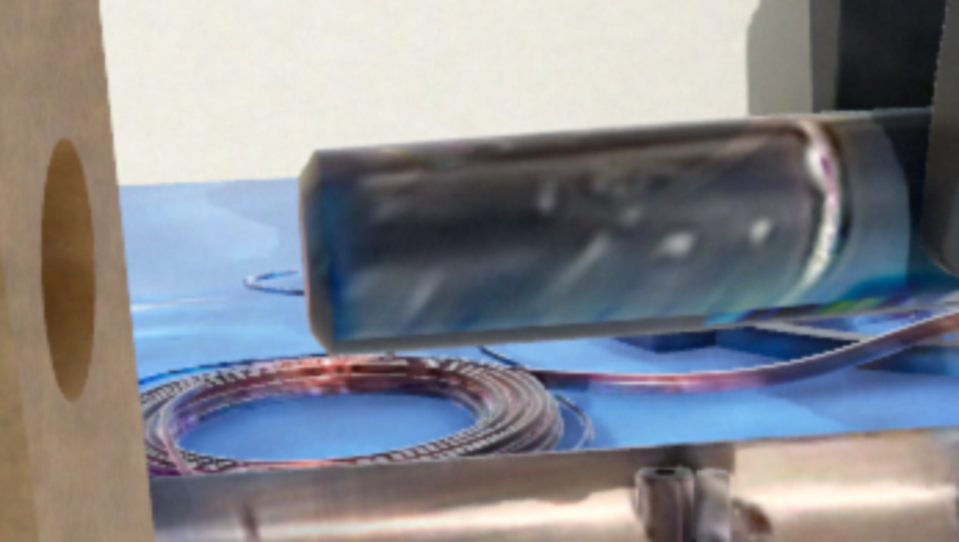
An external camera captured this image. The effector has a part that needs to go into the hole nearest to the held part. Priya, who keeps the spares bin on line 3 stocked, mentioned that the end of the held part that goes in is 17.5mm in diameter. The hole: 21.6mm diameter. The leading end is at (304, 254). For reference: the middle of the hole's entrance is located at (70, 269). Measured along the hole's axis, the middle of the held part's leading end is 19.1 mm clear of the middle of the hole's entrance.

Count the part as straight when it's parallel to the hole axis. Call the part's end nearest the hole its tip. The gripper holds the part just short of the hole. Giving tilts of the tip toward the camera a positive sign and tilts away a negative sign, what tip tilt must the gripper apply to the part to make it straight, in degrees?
-6°
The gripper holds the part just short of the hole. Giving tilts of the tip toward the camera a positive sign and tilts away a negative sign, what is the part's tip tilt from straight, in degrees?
+6°
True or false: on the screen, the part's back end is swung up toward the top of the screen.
True
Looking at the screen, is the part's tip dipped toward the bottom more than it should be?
Yes
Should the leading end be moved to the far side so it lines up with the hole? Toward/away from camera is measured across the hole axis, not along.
No
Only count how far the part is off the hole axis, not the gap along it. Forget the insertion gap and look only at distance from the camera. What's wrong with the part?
Too far from the camera.
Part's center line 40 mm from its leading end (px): (781, 218)
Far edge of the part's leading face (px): (300, 255)
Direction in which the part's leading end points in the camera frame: [-1.00, 0.07, -0.04]
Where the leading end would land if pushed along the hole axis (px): (74, 262)
